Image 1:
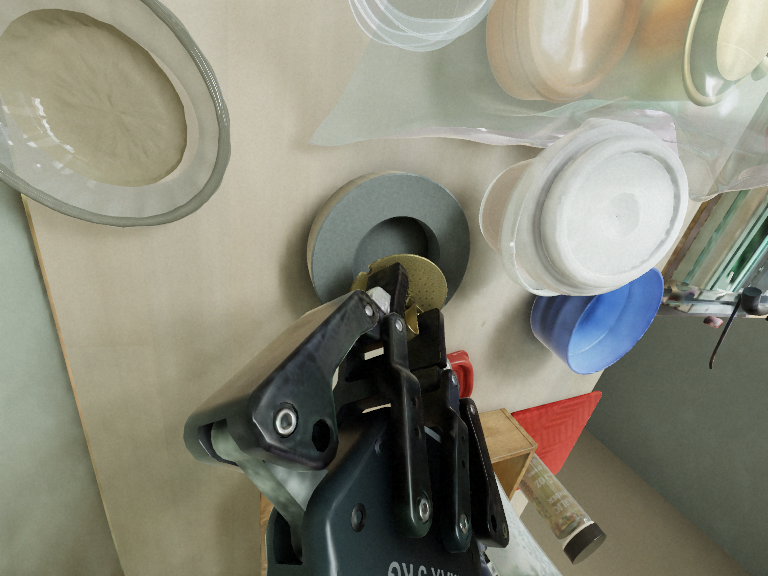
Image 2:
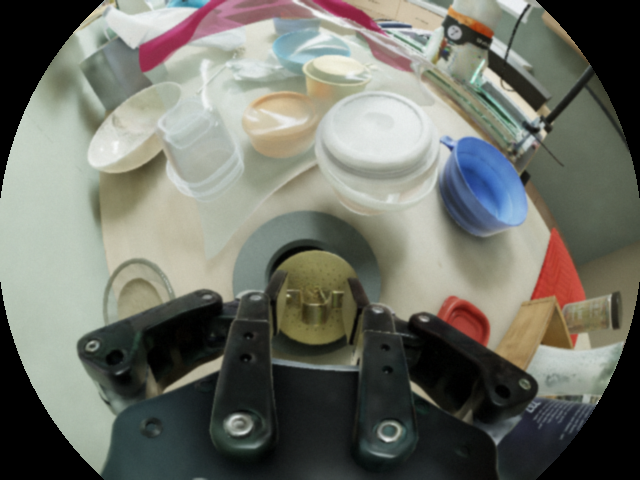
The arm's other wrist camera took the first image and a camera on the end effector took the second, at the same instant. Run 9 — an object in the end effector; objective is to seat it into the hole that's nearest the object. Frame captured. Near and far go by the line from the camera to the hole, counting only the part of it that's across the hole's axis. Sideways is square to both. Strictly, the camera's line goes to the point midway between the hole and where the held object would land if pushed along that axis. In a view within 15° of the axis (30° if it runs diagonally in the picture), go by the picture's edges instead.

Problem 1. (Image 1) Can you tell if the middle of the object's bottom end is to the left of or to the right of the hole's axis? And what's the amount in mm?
14.4 mm left
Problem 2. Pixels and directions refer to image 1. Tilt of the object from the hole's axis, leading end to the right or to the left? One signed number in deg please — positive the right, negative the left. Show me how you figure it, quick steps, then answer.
Leading end at (397, 297)
30 mm back along its center line: (408, 331)
If it were straight, that would be at (420, 323)
The difference has a component of 14.3 px to the left
At about 1.98 px/mm, that's 14.3 / 1.98 = 7.2 mm
Its rear end leans asin(7.2 / 30) = 14° that way, so its leading end points to the right
Answer: 14
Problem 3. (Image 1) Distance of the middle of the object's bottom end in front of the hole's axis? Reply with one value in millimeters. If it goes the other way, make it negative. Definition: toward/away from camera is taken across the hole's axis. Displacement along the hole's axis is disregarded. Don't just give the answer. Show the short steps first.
Leading end at (397, 297), hole at (398, 264)
Gap along the axis ≈ 17.7 mm
Pushed straight in, it lands at (387, 285)
Its miss has a component of 7.3 px away from the viewer
Scale that way ≈ 1.34 px/mm
Offset = 7.3 / 1.34 = 5.4 mm
Answer: -5.4
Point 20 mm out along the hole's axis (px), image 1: (411, 276)
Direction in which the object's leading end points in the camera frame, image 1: [-0.14, -0.55, 0.82]
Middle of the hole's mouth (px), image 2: (307, 279)
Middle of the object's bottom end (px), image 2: (315, 298)
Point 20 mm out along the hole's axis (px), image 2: (307, 274)
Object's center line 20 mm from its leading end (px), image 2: (316, 305)
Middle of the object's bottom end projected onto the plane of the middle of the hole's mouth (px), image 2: (314, 300)
